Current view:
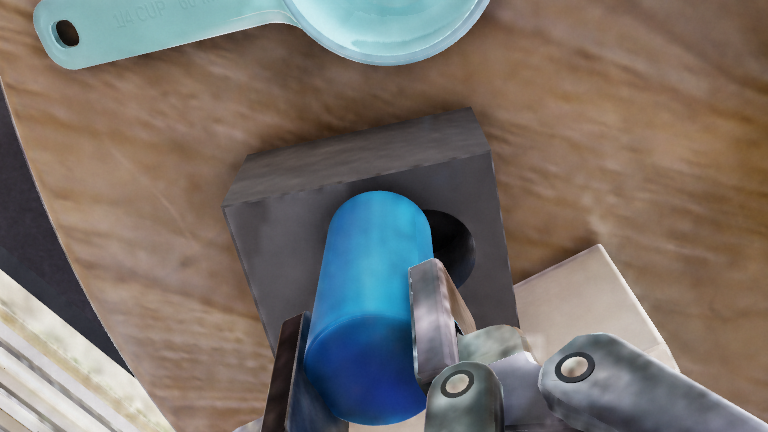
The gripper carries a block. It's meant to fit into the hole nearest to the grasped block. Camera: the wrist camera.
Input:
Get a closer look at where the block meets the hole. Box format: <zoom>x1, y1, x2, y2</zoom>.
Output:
<zoom>190, 122, 500, 432</zoom>
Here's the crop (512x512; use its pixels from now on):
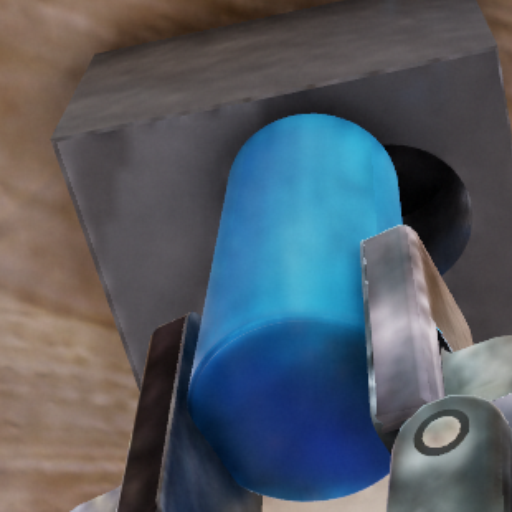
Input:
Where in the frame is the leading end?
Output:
[313, 189]
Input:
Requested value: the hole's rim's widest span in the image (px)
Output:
170 px
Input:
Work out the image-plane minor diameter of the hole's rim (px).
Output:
149 px
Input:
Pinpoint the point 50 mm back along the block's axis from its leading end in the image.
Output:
[306, 366]
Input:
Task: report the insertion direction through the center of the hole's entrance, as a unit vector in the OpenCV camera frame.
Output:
[-0.01, -0.42, 0.91]
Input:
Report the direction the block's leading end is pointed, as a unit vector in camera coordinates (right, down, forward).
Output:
[0.01, -0.44, 0.90]
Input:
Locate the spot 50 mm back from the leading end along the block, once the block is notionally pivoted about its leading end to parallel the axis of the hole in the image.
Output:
[314, 360]
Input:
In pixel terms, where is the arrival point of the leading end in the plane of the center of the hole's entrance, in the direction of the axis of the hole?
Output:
[312, 184]
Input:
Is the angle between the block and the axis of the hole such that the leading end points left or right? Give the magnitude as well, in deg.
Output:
right, 1 deg
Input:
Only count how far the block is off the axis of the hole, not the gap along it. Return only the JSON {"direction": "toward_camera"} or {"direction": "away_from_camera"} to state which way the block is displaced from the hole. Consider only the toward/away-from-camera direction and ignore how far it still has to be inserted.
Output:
{"direction": "toward_camera"}
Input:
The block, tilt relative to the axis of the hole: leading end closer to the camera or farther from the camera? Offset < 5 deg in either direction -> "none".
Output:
none
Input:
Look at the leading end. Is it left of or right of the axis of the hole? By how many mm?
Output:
left, 12.6 mm
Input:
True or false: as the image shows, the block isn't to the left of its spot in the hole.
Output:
False
